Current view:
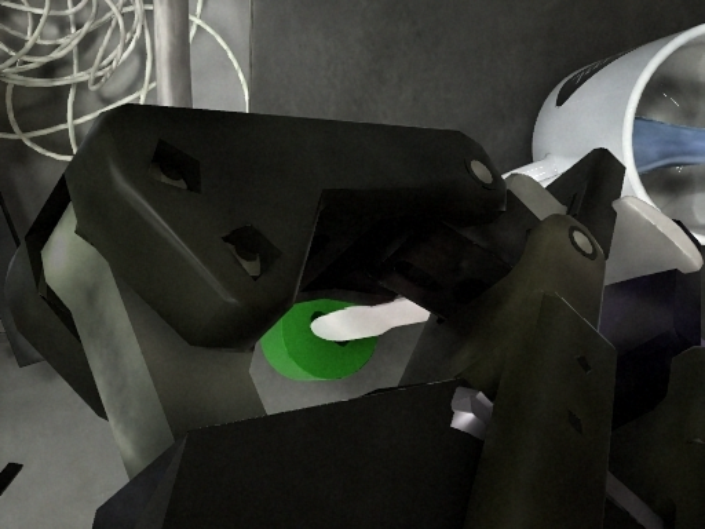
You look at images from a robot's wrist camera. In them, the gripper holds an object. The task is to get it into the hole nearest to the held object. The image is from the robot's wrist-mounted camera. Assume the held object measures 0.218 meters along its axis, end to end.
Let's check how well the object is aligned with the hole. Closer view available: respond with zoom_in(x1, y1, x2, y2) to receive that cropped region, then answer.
zoom_in(260, 270, 400, 410)
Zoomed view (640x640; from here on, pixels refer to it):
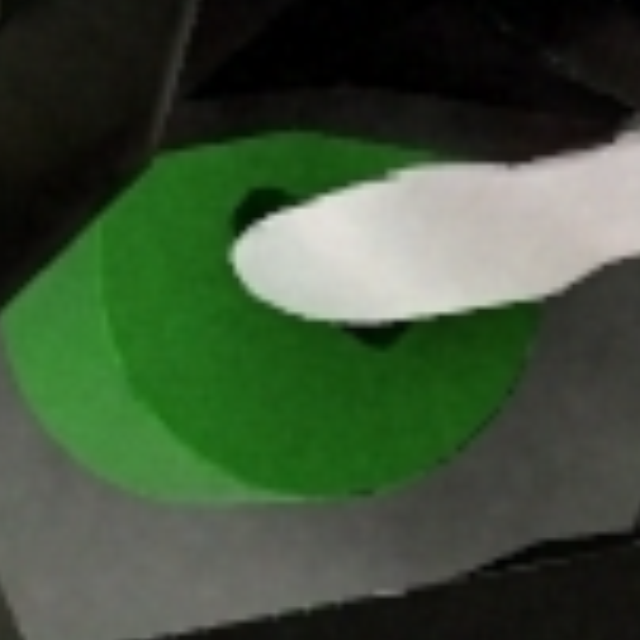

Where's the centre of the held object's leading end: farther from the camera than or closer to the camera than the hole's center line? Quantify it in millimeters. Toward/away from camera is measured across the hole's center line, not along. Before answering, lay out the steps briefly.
Leading end at (258, 285), hole at (325, 264)
Gap along the axis ≈ 2.2 mm
Pushed straight in, it lands at (252, 287)
Its miss has a component of 76.4 px closer to the camera
Scale that way ≈ 10.16 px/mm
Offset = 76.4 / 10.16 = 7.5 mm
Final answer: 7.5 mm closer

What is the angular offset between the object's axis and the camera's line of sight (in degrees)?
16

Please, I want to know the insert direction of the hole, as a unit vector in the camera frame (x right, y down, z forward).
[-0.31, 0.16, 0.94]
